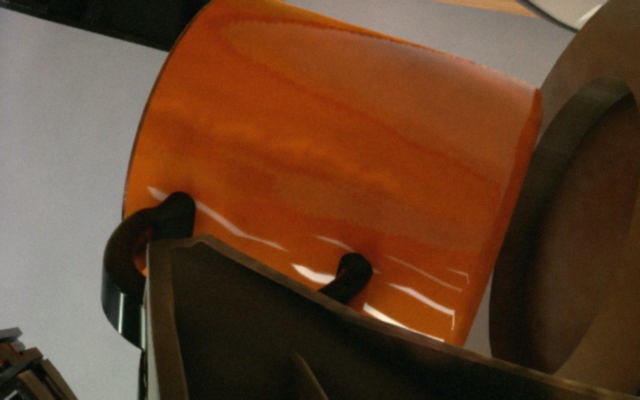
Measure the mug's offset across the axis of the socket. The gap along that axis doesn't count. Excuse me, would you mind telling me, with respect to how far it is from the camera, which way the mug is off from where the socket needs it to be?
Too near the camera
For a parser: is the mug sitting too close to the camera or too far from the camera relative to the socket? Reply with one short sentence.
It is too close to the camera.
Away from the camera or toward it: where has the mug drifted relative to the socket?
Toward it
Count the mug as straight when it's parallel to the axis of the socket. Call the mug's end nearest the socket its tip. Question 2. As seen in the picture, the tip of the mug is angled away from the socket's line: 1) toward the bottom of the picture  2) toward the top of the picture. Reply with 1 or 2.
1
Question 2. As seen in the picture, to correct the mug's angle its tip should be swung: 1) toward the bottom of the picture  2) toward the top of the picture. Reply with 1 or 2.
2
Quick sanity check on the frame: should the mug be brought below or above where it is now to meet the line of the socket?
Above
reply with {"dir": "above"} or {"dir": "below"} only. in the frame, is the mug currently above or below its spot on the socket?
{"dir": "below"}
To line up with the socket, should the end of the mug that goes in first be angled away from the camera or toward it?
away
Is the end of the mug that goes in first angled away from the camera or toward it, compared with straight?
toward
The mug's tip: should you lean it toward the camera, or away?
away
